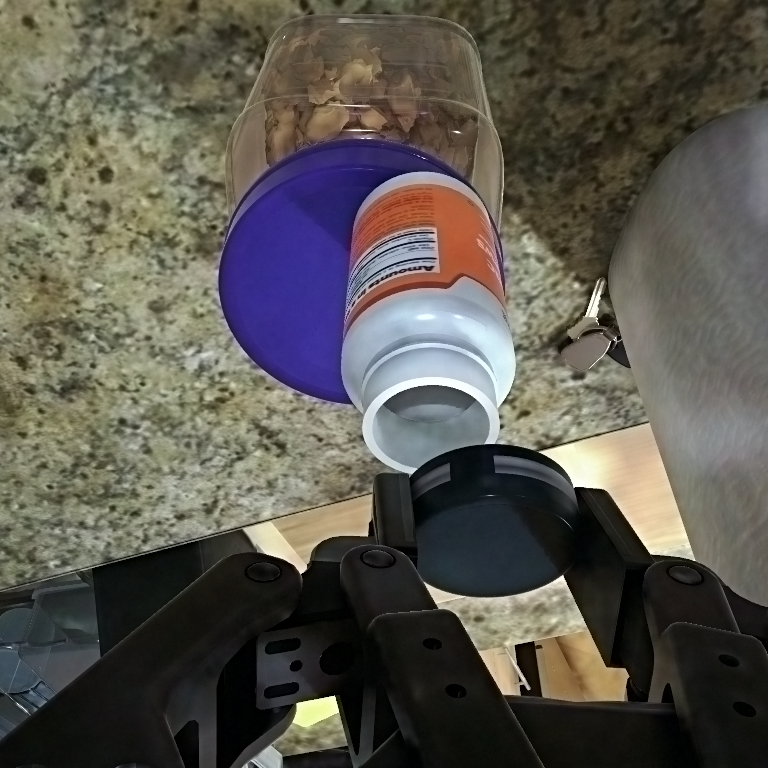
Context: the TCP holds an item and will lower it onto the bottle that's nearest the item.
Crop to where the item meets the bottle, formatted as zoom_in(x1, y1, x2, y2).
zoom_in(230, 270, 640, 680)
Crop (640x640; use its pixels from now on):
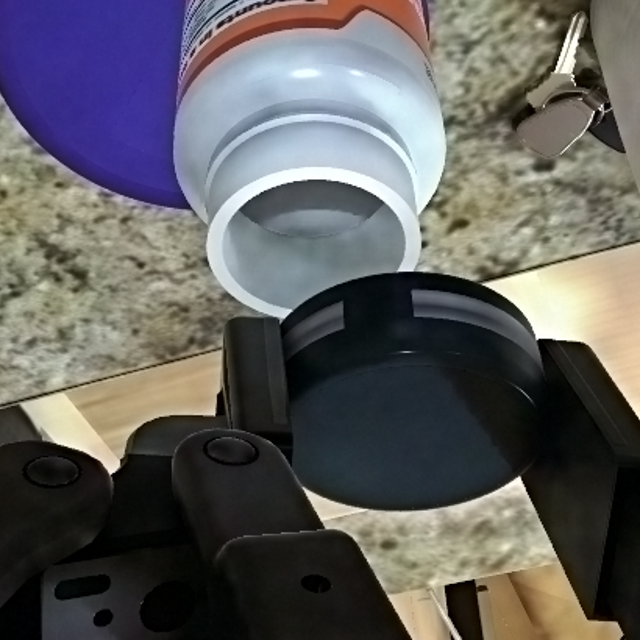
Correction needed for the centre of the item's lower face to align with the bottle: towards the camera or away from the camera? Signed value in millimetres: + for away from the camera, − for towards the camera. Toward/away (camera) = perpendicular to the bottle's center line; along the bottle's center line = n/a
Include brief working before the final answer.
Leading end at (400, 359), bottle at (313, 248)
Gap along the axis ≈ 31.2 mm
Pushed straight on, it lands at (383, 212)
Its miss has a component of 30.6 px towards the camera
Scale that way ≈ 4.35 px/mm
Offset = 30.6 / 4.35 = 7.0 mm
Final answer: 7.0
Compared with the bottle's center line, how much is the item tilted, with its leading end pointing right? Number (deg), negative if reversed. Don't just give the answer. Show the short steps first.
Leading end at (400, 359)
10 mm back along its center line: (406, 417)
If it were straight, that would be at (406, 415)
The difference has a component of 0.6 px left
At about 7.29 px/mm, that's 0.6 / 7.29 = 0.1 mm
Its rear end leans asin(0.1 / 10) = 1° that way, so its leading end points right
Final answer: 1
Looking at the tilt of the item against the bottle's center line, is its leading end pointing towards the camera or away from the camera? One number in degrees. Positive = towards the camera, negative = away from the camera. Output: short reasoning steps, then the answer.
If it were straight, the item would be seen about 50° from end-on
It's seen about 53° from end-on
Its rear end leans 53 - 50 = 3° away from the camera, so its leading end points towards the camera
Final answer: 3
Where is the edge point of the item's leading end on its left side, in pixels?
(266, 366)
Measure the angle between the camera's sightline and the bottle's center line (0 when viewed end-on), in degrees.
44
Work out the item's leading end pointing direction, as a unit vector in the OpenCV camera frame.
[0.02, -0.69, 0.72]
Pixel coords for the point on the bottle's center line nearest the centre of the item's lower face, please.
(320, 395)
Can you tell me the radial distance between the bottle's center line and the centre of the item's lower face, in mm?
14.0
